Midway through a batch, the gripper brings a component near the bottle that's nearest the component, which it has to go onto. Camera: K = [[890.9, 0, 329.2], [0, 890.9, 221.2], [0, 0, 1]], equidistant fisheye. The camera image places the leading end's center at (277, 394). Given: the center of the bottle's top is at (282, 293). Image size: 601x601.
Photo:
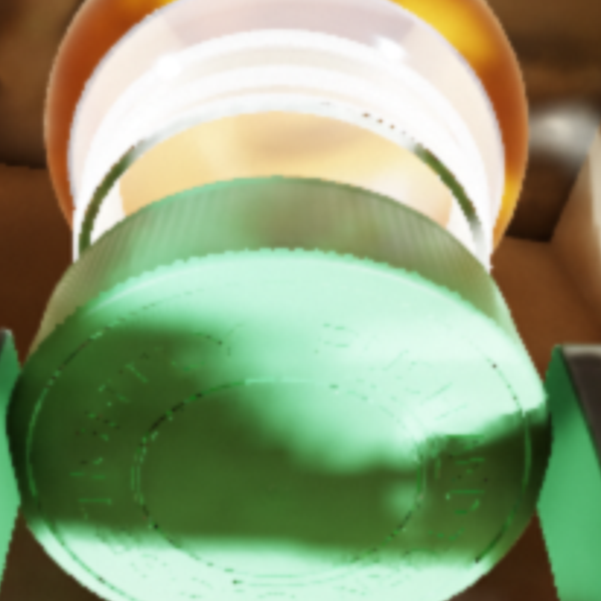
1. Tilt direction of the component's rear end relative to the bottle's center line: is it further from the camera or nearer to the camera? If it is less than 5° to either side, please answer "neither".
neither

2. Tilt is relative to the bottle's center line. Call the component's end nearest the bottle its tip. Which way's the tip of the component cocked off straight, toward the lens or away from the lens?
Away

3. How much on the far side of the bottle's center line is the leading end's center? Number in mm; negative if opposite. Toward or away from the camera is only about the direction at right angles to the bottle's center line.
9.8

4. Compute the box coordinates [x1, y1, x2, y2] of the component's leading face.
[37, 175, 515, 548]

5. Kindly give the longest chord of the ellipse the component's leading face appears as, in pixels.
479

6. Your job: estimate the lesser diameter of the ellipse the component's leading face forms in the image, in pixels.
372

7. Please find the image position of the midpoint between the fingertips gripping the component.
(280, 362)

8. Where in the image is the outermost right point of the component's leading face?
(513, 391)

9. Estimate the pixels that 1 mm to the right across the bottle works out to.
6.9

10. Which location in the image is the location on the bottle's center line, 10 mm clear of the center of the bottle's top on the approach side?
(281, 337)

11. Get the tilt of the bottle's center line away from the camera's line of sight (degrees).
37

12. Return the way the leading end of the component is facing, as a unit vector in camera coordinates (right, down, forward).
[-0.06, -0.49, 0.87]

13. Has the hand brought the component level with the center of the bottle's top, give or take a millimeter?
No

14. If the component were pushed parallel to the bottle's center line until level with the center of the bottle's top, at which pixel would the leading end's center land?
(278, 345)
